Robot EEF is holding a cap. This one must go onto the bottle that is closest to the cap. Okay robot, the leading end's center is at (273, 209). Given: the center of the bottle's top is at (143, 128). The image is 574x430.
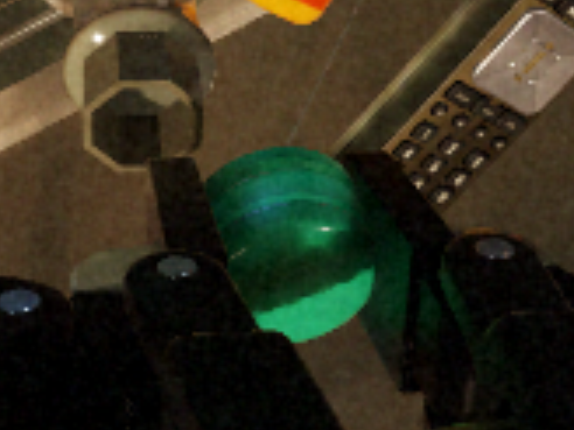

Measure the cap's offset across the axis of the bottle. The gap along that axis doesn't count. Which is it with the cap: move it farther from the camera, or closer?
Move it closer to the camera, 4.4 mm.
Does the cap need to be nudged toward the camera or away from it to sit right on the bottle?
Toward it
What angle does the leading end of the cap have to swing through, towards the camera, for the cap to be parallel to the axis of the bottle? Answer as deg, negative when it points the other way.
1
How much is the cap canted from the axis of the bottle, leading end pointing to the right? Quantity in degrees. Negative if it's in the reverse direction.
-1
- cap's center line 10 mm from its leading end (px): (283, 256)
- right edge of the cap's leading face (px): (356, 196)
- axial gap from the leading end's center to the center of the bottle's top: 1.76 cm
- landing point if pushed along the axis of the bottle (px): (258, 133)
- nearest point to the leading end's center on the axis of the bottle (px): (148, 204)
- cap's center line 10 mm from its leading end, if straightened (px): (281, 257)
